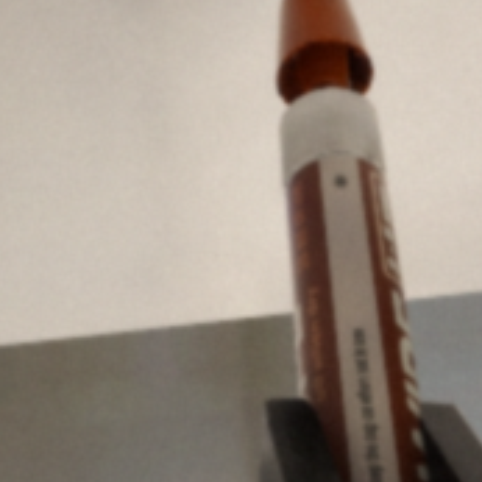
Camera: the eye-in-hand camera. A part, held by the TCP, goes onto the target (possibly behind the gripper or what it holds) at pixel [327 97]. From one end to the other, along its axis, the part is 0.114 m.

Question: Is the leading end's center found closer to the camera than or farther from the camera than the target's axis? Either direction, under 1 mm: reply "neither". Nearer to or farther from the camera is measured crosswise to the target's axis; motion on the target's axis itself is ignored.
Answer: Closer

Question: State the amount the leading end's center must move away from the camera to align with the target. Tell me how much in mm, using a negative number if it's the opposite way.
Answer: 4.3

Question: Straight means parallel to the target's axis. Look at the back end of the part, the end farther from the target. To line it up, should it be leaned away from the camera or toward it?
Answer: Toward it

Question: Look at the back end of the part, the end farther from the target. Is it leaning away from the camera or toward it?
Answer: Away

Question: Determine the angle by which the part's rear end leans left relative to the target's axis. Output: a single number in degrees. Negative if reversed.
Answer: 1.2

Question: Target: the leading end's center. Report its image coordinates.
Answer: (328, 125)

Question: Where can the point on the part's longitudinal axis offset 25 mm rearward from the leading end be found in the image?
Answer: (339, 226)

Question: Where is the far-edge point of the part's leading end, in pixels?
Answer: (333, 160)

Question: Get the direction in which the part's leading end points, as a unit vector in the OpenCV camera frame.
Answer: [0.02, -0.79, 0.61]

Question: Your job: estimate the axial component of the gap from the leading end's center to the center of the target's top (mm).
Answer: 13.1

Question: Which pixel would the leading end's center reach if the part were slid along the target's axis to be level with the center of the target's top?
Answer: (321, 79)

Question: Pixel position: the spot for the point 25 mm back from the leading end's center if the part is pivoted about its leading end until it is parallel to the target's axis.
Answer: (342, 223)

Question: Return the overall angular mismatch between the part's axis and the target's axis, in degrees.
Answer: 2.0
